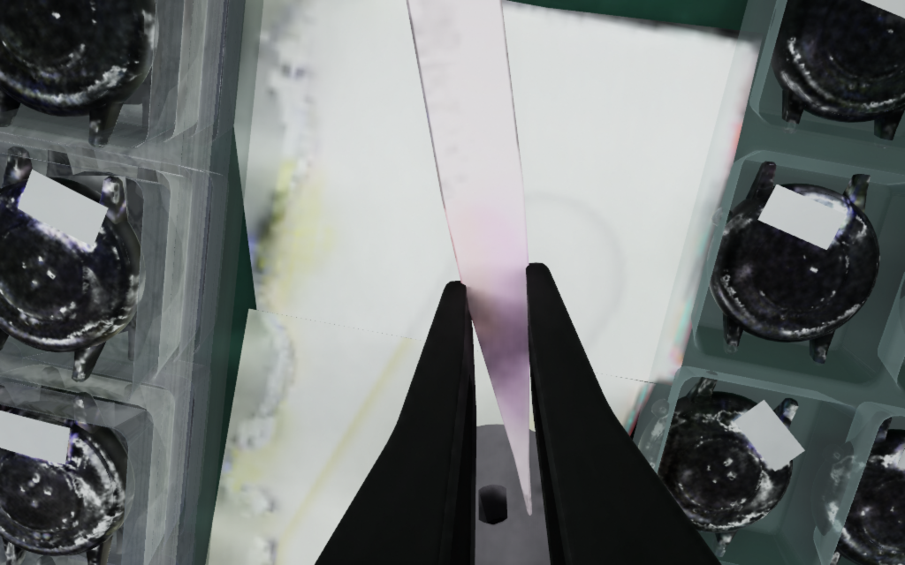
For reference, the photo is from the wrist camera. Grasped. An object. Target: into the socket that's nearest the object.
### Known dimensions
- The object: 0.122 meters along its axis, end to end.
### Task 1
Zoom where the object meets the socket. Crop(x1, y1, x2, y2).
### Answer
crop(420, 380, 590, 550)
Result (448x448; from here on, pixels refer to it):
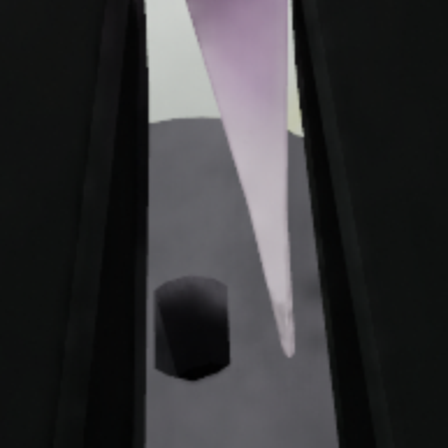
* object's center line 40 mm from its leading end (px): (245, 45)
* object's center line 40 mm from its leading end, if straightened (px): (246, 74)
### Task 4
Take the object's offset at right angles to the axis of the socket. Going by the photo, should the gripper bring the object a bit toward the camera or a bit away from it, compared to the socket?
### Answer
A bit away from the camera, 3 mm.
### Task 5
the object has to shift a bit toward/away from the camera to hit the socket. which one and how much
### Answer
away, 3 mm
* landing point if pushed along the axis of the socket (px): (289, 336)
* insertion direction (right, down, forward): [0.15, 0.68, 0.72]
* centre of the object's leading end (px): (287, 326)
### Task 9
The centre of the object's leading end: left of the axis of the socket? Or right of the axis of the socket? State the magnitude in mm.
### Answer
right, 8 mm
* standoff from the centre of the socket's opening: 2 mm
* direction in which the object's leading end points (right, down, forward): [0.15, 0.73, 0.67]
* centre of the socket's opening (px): (191, 327)
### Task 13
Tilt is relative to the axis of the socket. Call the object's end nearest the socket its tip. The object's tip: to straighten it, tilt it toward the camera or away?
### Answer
Away, by 4°.
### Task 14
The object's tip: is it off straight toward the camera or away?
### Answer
Toward, by 4°.
